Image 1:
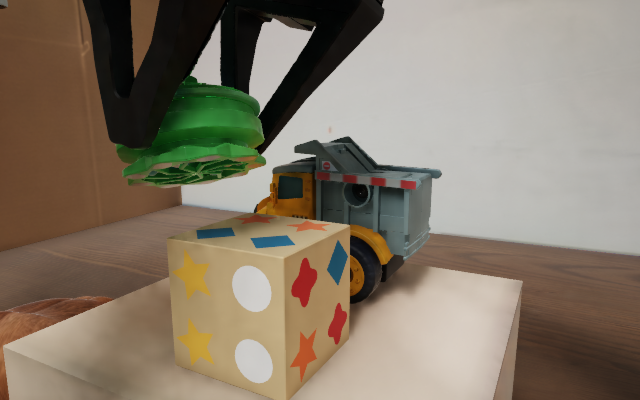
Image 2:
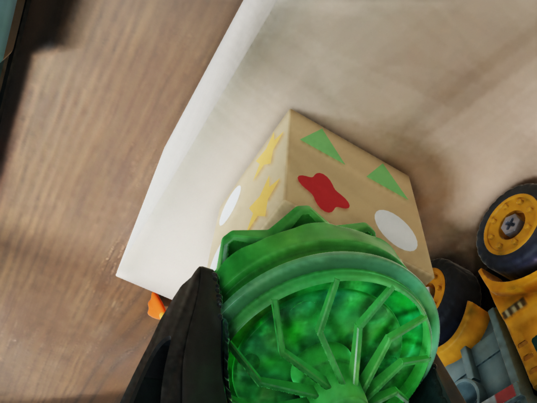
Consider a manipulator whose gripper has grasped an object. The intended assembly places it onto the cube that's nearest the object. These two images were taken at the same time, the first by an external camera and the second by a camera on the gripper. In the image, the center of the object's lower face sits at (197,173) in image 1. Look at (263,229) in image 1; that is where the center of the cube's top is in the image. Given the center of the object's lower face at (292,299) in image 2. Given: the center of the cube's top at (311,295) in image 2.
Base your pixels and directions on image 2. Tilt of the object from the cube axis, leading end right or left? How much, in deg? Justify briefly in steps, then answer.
Leading end at (292,299)
20 mm back along its center line: (319,361)
If it were straight, that would be at (289,374)
The difference has a component of 29.6 px right
At about 5.01 px/mm, that's 29.6 / 5.01 = 5.9 mm
Its back end leans asin(5.9 / 20) = 17° that way, so its leading end points left
Final answer: Left, 17°

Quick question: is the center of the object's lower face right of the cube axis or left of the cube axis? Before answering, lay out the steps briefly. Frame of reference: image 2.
Leading end at (292,299), cube at (311,295)
Gap along the axis ≈ 21.8 mm
Pushed straight on, it lands at (294,236)
Its miss has a component of 18.2 px left
Scale that way ≈ 3.66 px/mm
Offset = 18.2 / 3.66 = 5.0 mm
Final answer: Left

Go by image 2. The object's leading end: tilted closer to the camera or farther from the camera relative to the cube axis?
Farther

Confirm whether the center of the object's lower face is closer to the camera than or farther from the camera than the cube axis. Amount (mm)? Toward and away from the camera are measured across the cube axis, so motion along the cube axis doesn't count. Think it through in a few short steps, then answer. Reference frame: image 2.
Image 2: leading end at (292,299), cube at (311,295)
Image 1: leading end at (197,173), cube at (263,229)
Let g be the gap along the axis, d the offset away from image 2's camera, and s the offset to the right in image 2
s ≈ -5.0 mm
In image 2 it looks 1.0 mm out along the axis: 0.74 g + 0.68 d + 0.01 s = 1.0
In image 1 it looks -22.5 mm across the axis (right is positive): 1.0 d + 0.06 s = -22.5
Solving: g = 21.8 mm, d = -22.2 mm
Final answer: Closer, 22.2 mm
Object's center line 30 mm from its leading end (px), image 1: (184,92)
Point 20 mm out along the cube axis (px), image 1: (262,176)
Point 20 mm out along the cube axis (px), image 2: (311,353)
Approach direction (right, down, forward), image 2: [0.06, -0.61, 0.79]
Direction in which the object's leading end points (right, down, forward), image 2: [-0.23, -0.45, 0.86]
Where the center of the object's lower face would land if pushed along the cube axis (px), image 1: (200,233)

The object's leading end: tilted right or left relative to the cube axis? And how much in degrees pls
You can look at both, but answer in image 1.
Right, 7°

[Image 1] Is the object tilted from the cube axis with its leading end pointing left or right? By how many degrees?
Right, 7°
